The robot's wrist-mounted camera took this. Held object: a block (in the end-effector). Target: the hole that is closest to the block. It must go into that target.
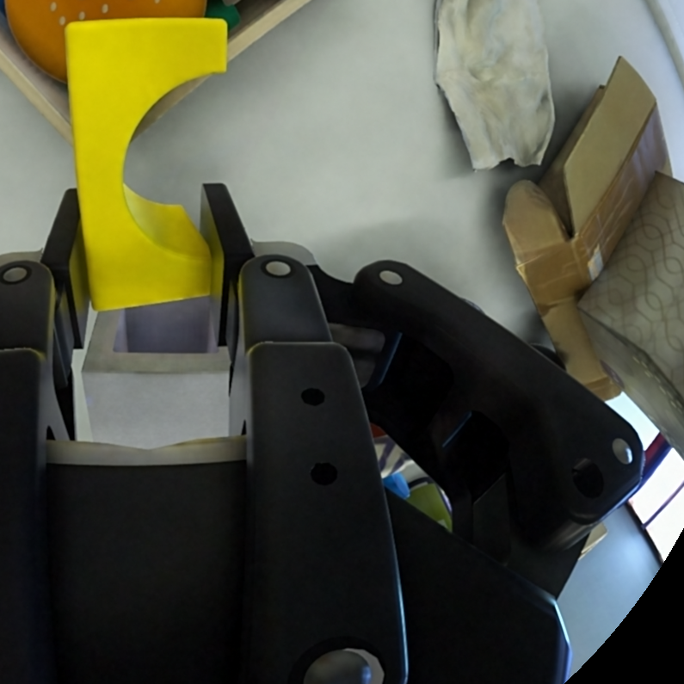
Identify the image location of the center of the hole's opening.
(166, 321)
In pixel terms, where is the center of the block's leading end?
(142, 269)
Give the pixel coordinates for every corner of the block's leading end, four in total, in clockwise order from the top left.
(83, 247), (180, 235), (215, 295), (92, 314)
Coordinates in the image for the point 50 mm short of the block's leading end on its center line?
(134, 64)
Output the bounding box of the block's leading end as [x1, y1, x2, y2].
[83, 235, 215, 314]
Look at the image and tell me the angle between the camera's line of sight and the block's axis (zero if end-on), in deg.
56 degrees
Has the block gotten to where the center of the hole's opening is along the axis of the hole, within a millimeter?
no
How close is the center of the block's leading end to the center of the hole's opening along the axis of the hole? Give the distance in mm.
27.5 mm
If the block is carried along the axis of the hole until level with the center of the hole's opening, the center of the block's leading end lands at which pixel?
(145, 354)
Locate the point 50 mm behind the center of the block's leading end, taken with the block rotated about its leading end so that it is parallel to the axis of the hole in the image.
(136, 64)
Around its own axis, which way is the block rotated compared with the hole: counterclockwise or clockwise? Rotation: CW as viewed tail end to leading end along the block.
counterclockwise
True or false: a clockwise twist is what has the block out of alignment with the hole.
False
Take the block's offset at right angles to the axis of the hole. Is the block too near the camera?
Yes
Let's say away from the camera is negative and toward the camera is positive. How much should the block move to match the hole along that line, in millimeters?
-16.7 mm
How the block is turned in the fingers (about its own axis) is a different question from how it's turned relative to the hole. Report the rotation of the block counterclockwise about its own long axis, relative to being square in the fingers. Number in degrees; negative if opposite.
11
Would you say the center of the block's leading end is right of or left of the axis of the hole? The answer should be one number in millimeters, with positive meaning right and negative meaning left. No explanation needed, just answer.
-6.5
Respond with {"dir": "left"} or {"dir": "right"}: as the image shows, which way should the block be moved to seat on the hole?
{"dir": "right"}
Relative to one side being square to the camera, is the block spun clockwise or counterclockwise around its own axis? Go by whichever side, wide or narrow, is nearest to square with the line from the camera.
counterclockwise
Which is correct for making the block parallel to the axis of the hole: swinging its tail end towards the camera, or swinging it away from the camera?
away
